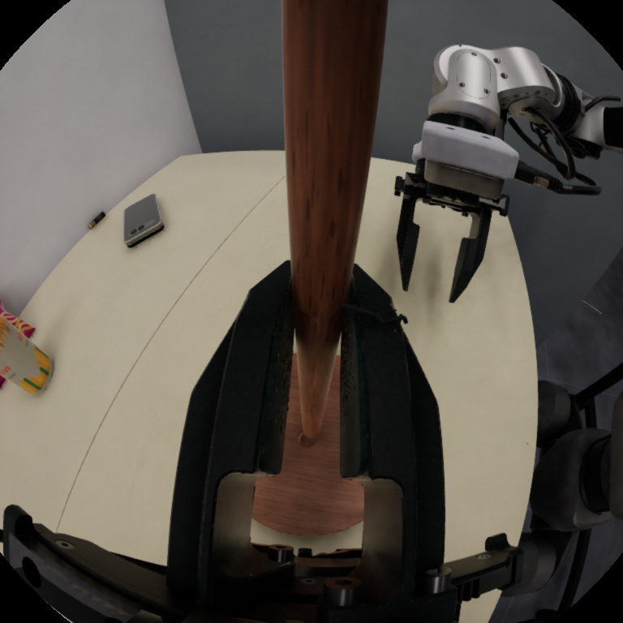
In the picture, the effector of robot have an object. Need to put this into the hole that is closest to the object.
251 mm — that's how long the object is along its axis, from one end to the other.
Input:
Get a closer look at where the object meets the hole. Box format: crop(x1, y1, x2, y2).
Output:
crop(270, 380, 370, 480)
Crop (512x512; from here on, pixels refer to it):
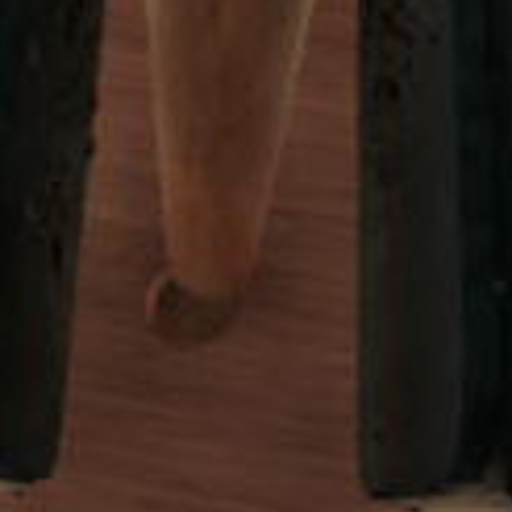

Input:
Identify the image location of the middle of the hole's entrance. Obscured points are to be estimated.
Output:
(189, 301)

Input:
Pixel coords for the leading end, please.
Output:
(211, 257)

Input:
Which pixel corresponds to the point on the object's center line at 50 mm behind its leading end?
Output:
(217, 172)

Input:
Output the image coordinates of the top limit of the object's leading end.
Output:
(211, 217)

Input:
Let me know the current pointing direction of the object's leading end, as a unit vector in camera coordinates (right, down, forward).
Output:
[-0.01, 0.58, 0.81]

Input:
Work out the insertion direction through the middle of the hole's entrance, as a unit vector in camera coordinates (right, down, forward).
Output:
[0.08, 0.59, 0.81]

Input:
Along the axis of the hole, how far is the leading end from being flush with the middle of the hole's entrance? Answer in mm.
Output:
Unclear from nearly end-on: probably 0 to 15 mm. A side view would settle it.

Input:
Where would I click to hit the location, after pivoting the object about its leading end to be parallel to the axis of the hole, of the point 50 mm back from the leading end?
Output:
(174, 170)

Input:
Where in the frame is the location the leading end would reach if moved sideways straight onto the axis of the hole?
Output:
(187, 297)

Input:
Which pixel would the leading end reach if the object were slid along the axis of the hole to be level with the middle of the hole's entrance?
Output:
(212, 261)

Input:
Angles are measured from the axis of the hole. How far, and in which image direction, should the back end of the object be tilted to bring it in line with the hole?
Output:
5° to the left

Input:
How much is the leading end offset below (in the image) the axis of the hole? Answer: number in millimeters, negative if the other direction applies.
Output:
-5.8

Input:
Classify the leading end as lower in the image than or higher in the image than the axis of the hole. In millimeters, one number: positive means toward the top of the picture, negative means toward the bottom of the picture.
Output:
5.8

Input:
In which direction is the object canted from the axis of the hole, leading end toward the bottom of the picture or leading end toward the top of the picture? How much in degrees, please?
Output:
0°
